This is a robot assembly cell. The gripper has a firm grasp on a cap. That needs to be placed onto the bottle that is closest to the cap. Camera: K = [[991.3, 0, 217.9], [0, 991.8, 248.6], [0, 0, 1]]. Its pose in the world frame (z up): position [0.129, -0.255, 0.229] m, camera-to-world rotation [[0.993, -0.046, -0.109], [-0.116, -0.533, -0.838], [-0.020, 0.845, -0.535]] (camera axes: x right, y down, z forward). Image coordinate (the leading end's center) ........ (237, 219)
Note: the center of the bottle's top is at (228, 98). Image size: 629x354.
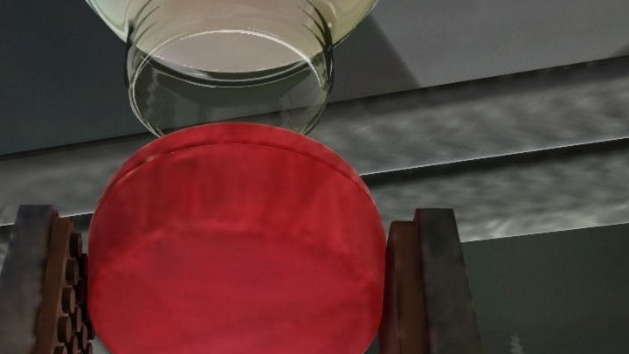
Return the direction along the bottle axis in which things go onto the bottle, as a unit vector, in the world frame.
[0.00, 0.00, -1.00]
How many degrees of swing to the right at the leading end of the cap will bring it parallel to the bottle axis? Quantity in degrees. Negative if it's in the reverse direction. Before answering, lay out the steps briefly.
Leading end at (237, 219)
10 mm back along its center line: (235, 275)
If it were straight, that would be at (237, 282)
The difference has a component of 1.8 px to the left
At about 7.62 px/mm, that's 1.8 / 7.62 = 0.2 mm
Its rear end leans asin(0.2 / 10) = 1° that way, so its leading end points to the right
Answer: -1
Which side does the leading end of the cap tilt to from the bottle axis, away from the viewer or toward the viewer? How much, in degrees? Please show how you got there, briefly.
If it were straight, the cap would be seen about 56° from end-on
It's seen about 47° from end-on
Its rear end leans 56 - 47 = 9° toward the viewer, so its leading end points away from the viewer
Answer: 9° away
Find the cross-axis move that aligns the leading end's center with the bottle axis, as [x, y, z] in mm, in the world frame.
[-1.6, 0.4, 0.0]
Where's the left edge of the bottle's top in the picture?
(127, 97)
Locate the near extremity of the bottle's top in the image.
(229, 25)
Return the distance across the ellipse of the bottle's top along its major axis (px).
199
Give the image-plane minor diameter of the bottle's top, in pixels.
131
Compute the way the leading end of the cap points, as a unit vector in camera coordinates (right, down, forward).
[0.04, -0.75, 0.66]
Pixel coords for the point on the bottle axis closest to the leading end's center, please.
(226, 218)
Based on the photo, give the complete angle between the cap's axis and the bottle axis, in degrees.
9
